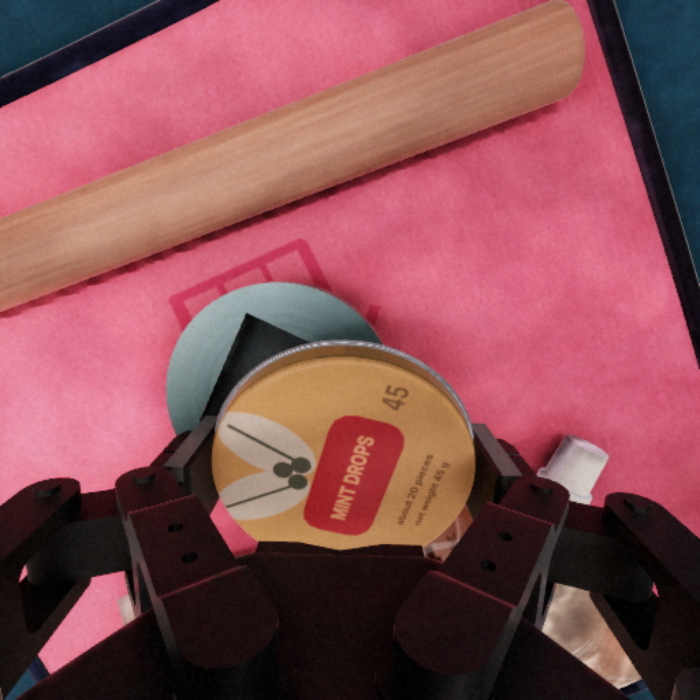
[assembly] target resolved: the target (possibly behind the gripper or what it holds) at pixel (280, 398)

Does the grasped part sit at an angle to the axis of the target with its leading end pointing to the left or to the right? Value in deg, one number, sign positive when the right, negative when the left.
-4
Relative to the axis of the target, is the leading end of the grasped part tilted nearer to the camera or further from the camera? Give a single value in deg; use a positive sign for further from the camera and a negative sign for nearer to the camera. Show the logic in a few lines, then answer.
Leading end at (343, 457)
10 mm back along its center line: (343, 479)
If it were straight, that would be at (343, 472)
The difference has a component of 7.8 px further from the camera
At about 3.32 px/mm, that's 7.8 / 3.32 = 2.3 mm
Its tail end leans asin(2.3 / 10) = 13° that way, so its leading end points nearer to the camera
Final answer: -13
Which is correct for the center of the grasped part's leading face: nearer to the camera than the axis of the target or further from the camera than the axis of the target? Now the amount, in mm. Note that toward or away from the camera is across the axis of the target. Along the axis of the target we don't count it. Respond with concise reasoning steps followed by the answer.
Leading end at (343, 457), target at (280, 398)
Gap along the axis ≈ 11.8 mm
Pushed straight on, it lands at (344, 441)
Its miss has a component of 26.3 px further from the camera
Scale that way ≈ 2.93 px/mm
Offset = 26.3 / 2.93 = 9.0 mm
Final answer: further, 9.0 mm
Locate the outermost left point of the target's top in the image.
(166, 368)
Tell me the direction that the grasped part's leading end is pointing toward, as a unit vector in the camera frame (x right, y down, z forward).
[0.01, -0.42, 0.91]
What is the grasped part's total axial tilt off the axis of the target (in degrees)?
14°
